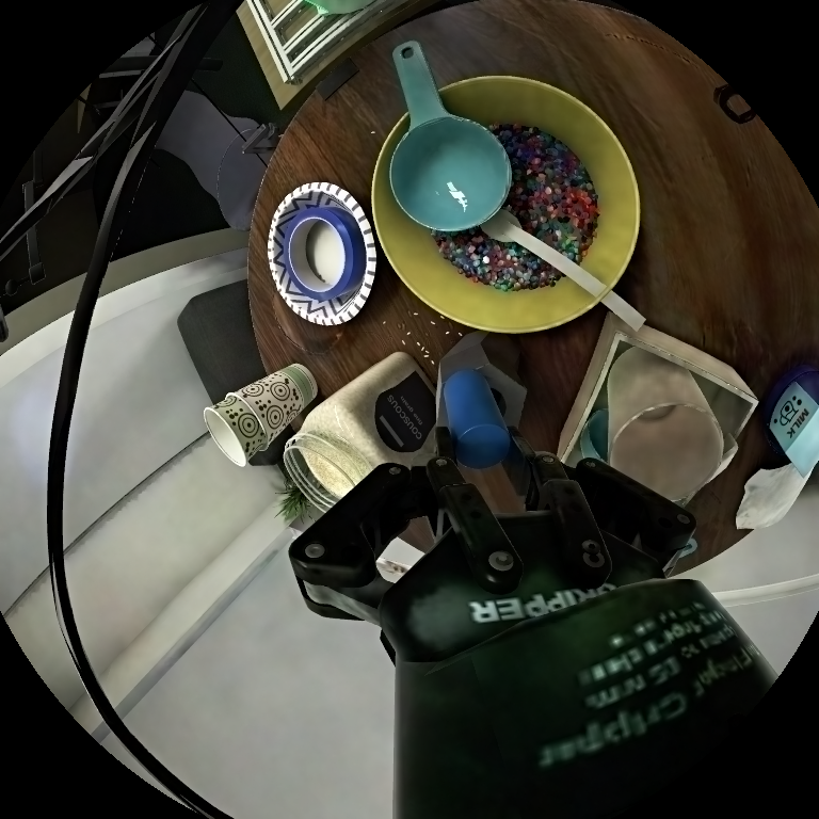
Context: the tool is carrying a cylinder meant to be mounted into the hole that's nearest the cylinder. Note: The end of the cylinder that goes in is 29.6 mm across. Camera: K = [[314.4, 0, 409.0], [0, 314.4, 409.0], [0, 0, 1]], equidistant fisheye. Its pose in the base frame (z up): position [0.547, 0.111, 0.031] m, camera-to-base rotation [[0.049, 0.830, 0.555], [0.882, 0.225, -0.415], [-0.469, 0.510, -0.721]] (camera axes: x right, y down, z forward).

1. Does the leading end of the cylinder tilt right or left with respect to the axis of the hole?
left
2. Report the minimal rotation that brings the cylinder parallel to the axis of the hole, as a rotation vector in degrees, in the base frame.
[3, -3, 2]
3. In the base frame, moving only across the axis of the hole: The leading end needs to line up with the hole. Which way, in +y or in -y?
+y
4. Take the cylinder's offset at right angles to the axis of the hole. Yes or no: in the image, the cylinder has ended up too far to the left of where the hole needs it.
Yes
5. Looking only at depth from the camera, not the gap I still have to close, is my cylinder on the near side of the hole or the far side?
It's on the near side.
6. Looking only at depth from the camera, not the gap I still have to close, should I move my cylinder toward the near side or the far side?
Toward the far side.
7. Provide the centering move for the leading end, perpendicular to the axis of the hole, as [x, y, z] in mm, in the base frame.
[15.9, 11.2, -3.9]
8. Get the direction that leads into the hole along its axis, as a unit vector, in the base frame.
[0.07, -0.42, -0.90]
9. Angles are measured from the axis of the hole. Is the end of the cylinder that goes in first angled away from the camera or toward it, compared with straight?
toward
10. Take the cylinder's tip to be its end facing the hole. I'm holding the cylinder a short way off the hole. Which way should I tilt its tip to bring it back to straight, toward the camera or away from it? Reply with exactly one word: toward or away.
away
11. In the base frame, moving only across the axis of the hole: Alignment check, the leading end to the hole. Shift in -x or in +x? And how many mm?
+x, 15.9 mm
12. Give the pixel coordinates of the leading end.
(466, 389)
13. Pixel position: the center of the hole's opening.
(481, 409)
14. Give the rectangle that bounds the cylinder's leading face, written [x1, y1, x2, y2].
[443, 369, 487, 408]
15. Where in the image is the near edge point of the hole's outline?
(476, 387)
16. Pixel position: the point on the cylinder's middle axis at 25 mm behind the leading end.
(472, 410)
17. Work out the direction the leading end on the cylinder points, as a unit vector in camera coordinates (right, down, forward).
[0.00, -0.54, 0.84]
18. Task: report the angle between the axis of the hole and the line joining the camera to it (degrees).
31°
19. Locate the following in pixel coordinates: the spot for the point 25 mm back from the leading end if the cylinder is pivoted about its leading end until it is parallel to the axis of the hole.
(470, 408)
